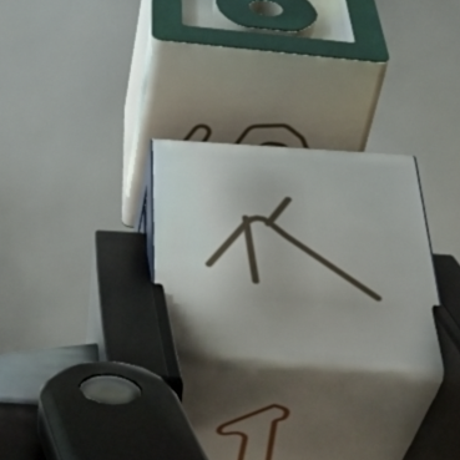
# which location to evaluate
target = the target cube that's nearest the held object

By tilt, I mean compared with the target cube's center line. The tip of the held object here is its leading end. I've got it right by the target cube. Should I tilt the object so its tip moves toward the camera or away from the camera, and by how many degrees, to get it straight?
Tip away from the camera, 12°

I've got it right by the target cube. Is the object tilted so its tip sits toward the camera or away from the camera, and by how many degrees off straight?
Tip toward the camera, 12°

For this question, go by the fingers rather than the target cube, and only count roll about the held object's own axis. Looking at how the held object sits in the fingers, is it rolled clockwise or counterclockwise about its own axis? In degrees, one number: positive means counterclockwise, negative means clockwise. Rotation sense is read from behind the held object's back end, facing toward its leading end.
0

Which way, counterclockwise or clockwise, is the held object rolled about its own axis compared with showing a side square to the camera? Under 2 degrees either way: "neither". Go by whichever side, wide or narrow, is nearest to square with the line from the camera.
clockwise

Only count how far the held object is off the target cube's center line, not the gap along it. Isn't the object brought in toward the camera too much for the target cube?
No

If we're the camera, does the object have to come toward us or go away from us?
toward us
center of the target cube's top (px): (250, 149)
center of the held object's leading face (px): (259, 225)
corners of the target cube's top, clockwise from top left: (150, 37), (392, 62), (340, 251), (121, 227)
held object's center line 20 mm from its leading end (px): (273, 363)
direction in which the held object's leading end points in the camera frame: [0.04, -0.74, 0.67]
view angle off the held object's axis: 51 degrees

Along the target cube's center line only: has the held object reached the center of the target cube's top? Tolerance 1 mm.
no
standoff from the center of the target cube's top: 14 mm
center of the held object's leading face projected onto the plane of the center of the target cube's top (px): (252, 159)
